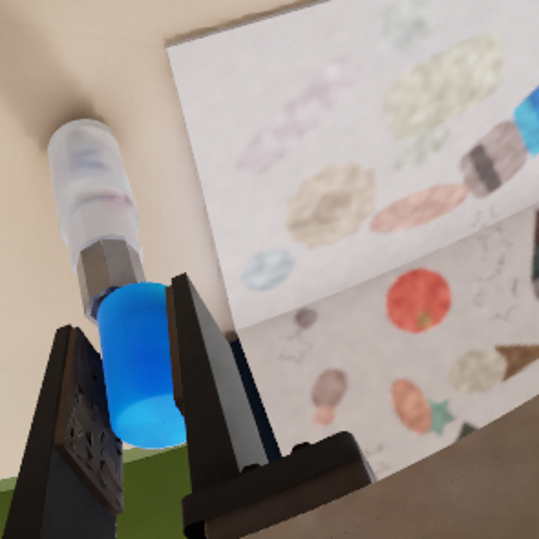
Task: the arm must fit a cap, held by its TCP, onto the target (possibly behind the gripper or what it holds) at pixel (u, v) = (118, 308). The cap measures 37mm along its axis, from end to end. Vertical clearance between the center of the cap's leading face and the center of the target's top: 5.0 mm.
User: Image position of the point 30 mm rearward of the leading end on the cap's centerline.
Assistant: x=158, y=399
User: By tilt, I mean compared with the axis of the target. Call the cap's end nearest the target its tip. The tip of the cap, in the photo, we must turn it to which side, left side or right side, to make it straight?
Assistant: left
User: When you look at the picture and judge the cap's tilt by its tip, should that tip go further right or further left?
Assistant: The tip should go further left.
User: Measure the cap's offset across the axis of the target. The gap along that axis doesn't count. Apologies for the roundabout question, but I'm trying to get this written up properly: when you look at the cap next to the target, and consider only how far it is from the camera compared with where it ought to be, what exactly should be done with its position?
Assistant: Move it farther from the camera
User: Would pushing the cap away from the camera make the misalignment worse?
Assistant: No
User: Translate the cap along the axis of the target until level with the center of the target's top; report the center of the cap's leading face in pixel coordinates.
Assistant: x=138, y=300
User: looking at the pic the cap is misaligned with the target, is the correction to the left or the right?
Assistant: to the left
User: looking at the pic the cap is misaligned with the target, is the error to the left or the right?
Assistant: to the right
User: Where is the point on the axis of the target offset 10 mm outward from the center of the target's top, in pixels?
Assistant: x=124, y=335
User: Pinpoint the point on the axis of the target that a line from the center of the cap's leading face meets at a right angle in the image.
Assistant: x=121, y=321
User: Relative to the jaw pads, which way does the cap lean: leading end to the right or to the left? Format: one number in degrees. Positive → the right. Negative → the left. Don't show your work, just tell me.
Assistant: 0
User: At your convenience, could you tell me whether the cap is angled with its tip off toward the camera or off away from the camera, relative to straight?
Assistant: Away
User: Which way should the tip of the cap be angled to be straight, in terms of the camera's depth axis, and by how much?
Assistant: Toward the camera, 3°
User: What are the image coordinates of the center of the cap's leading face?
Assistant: x=141, y=313
